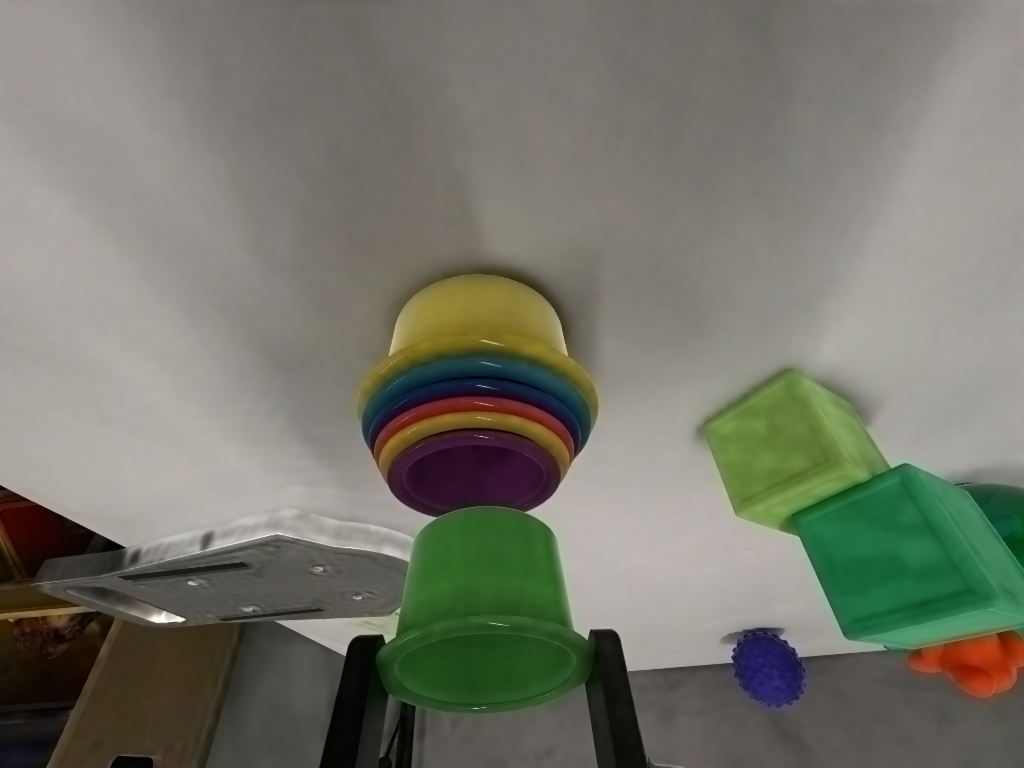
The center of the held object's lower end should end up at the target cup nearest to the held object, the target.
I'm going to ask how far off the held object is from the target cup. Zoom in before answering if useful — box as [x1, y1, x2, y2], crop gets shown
[300, 360, 660, 720]
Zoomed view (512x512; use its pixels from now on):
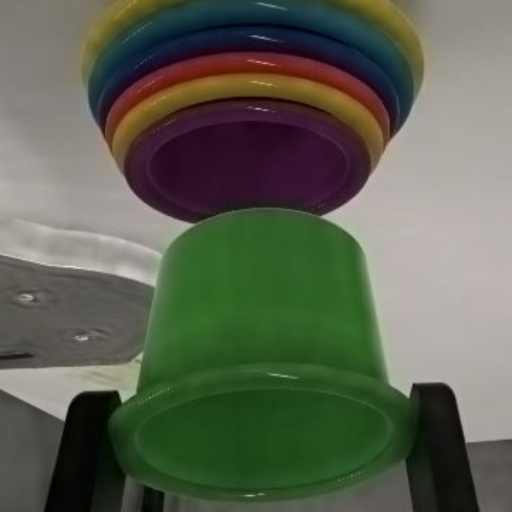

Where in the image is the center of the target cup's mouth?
(249, 179)

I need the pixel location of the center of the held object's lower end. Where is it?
(263, 263)

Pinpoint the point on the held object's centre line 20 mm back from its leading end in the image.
(264, 355)

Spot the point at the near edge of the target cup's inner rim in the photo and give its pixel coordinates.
(248, 122)

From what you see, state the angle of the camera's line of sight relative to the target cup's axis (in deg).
61°

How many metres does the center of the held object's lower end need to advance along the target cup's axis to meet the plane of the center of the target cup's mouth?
0.0214 m

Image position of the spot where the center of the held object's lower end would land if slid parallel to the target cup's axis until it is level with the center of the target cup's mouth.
(262, 175)

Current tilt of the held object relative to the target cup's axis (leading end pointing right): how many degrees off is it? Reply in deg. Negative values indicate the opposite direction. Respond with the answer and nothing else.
1

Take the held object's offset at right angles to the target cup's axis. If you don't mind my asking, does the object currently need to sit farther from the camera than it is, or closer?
farther

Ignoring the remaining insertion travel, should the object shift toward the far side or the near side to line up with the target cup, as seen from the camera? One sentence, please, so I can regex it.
It should shift toward the far side.

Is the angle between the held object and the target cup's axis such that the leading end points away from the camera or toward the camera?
away

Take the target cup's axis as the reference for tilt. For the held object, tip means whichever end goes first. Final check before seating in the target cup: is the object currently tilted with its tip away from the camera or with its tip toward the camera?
It is tilted with its tip 11° away from the camera.

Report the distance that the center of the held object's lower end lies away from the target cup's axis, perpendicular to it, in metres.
0.0037 m
